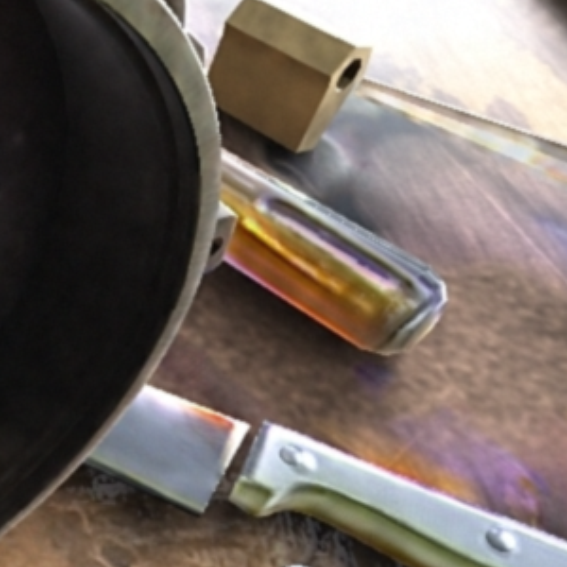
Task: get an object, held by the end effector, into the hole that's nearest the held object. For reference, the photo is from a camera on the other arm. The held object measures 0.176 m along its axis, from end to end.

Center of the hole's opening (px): (348,75)
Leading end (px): (359,85)
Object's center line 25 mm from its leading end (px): (435,115)
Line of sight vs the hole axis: 68.3°
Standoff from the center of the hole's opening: 3.4 mm
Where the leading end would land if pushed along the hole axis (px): (350,81)
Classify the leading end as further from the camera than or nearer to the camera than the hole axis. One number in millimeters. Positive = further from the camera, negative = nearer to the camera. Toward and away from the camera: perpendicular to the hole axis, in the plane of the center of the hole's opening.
4.4
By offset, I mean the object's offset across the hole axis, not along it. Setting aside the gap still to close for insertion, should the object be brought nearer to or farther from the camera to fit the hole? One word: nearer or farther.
nearer
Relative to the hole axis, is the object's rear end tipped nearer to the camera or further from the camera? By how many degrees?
Further, 8.1°
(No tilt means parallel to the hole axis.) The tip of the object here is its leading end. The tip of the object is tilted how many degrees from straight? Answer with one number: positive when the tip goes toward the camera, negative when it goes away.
+8.1°
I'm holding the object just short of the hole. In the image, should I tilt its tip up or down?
Up
